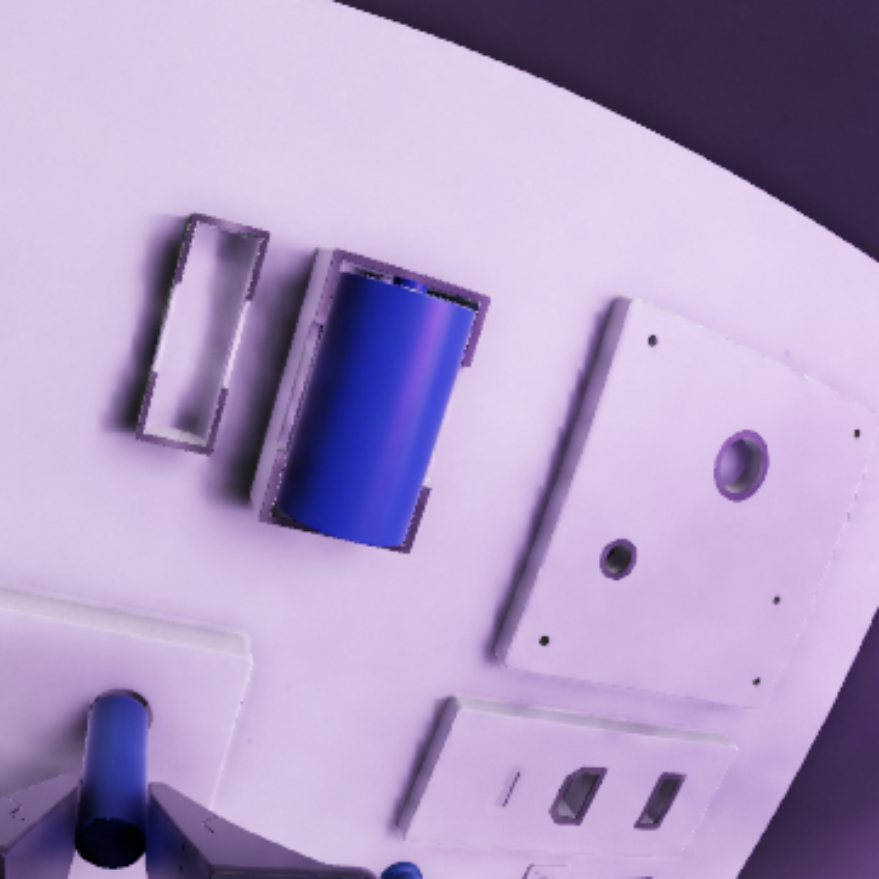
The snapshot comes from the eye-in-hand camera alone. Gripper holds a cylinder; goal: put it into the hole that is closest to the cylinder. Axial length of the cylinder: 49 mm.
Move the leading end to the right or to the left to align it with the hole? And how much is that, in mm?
Right, 0.4 mm

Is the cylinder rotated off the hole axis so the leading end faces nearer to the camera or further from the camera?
Nearer
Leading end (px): (118,717)
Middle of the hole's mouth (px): (120,716)
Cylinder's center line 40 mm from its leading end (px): (112,818)
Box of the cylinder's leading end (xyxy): [89, 693, 148, 741]
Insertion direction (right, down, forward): [-0.14, -0.36, 0.92]
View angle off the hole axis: 31.3 degrees
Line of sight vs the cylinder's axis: 35.0 degrees
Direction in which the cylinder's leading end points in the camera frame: [-0.12, -0.41, 0.90]
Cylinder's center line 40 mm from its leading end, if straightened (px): (115,810)
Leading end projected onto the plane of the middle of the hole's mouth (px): (119,714)
